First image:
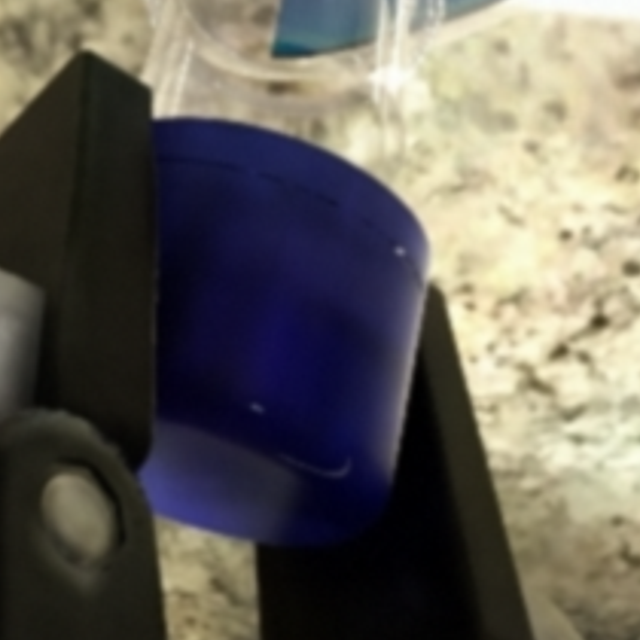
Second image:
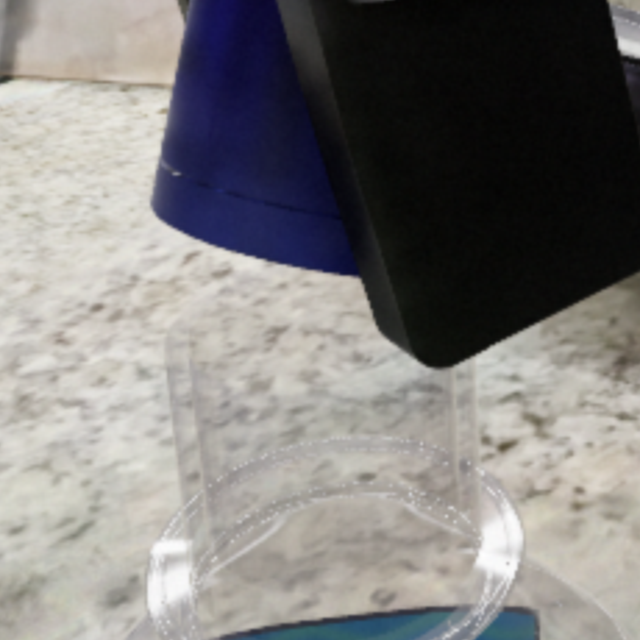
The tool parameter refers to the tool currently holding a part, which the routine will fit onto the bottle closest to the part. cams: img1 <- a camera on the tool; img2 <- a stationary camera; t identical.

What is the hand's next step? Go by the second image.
Swing the part's tail end 14° left and 11° closer to the camera, pivoting on its leading end. Shift the part 2.0 mm left and 3.2 mm closer to the camera. Then guide it straight on.
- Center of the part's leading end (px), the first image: [255, 216]
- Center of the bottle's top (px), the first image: [267, 133]
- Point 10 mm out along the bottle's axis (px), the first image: [253, 214]
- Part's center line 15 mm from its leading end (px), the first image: [208, 386]
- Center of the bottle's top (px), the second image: [321, 324]
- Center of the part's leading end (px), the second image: [339, 231]
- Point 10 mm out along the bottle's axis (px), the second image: [312, 210]
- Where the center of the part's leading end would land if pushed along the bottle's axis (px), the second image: [344, 304]
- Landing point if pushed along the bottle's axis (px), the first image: [264, 163]
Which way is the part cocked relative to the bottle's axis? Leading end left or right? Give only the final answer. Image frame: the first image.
Right
